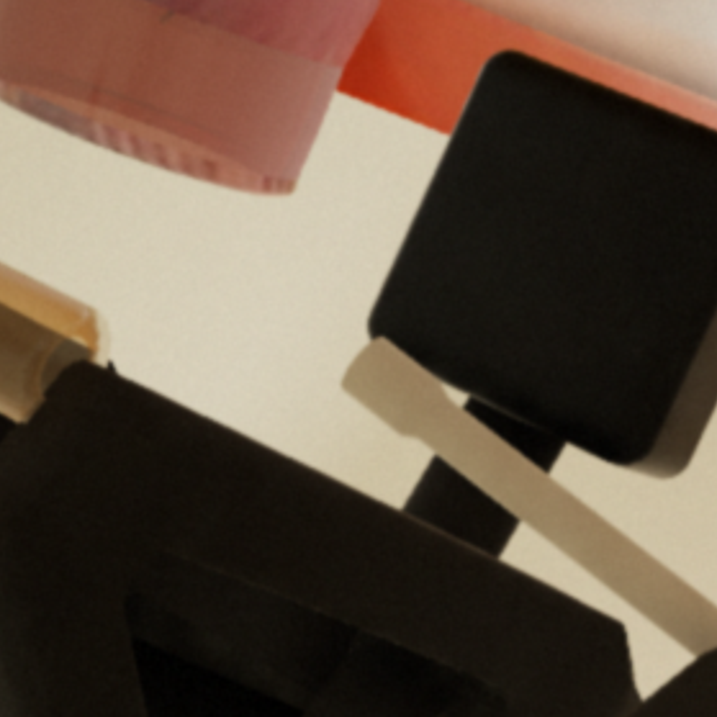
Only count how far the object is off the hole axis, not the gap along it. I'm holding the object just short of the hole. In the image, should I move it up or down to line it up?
down
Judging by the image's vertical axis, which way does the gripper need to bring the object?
Down
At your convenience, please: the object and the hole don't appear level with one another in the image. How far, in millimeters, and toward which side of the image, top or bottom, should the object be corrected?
Toward the bottom, 8.0 mm
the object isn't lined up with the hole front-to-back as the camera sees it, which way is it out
forward, toward the camera
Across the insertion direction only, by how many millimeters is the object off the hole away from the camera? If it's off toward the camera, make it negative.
-1.6 mm
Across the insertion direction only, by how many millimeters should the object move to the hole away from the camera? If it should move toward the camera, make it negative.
+1.6 mm
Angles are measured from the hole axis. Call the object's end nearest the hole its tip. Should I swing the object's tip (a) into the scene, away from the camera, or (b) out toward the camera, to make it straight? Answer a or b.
a
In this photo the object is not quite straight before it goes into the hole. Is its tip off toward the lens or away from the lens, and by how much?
Toward the lens, 11°
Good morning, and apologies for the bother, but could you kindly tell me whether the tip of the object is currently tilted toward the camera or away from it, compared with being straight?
Toward
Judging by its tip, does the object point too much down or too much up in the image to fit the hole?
up
